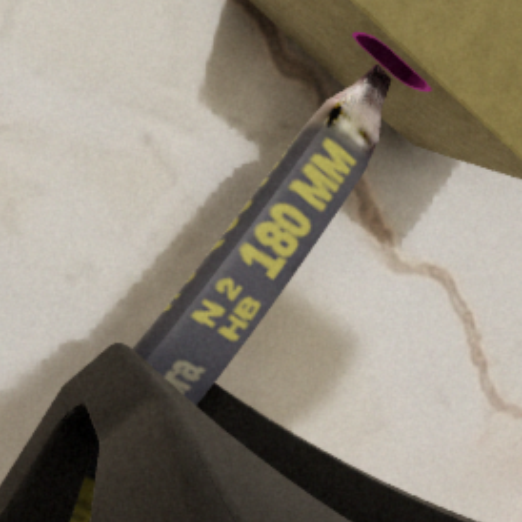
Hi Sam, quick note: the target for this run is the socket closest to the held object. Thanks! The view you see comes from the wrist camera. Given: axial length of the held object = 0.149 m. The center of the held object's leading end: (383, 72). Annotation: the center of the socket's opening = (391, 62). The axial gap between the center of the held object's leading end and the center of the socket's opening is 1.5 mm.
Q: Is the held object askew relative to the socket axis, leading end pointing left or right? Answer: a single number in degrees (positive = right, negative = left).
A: -3
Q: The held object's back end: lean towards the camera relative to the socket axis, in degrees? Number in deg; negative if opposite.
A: 16
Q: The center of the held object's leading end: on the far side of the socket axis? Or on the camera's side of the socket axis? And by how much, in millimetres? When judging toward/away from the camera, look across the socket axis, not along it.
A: far side, 4.0 mm
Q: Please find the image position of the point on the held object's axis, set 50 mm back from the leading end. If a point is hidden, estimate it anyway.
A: (228, 292)
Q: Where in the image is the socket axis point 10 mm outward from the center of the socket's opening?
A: (359, 105)
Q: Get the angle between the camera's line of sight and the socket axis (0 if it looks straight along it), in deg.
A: 75°
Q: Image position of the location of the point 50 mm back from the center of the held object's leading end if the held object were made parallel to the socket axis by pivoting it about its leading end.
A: (217, 278)
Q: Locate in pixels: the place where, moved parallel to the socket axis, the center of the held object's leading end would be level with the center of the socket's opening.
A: (387, 66)
